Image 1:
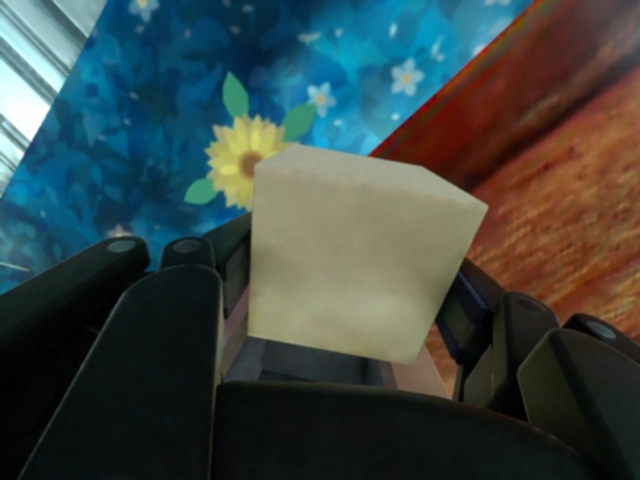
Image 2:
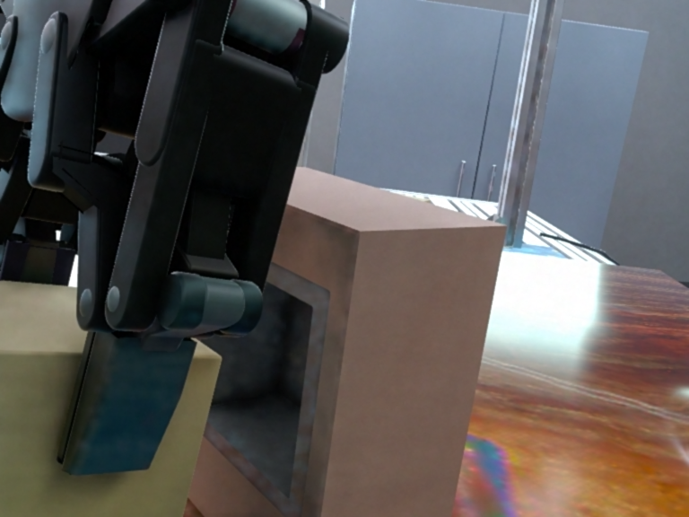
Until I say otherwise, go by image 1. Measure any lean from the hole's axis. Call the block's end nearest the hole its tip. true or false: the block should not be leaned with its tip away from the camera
true
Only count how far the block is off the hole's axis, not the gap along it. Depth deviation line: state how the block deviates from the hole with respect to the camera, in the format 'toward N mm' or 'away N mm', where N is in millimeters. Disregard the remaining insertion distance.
away 11 mm
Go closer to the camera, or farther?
Closer.
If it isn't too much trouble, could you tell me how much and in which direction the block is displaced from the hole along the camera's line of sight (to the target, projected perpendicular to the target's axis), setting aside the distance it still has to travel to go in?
11 mm away from the camera
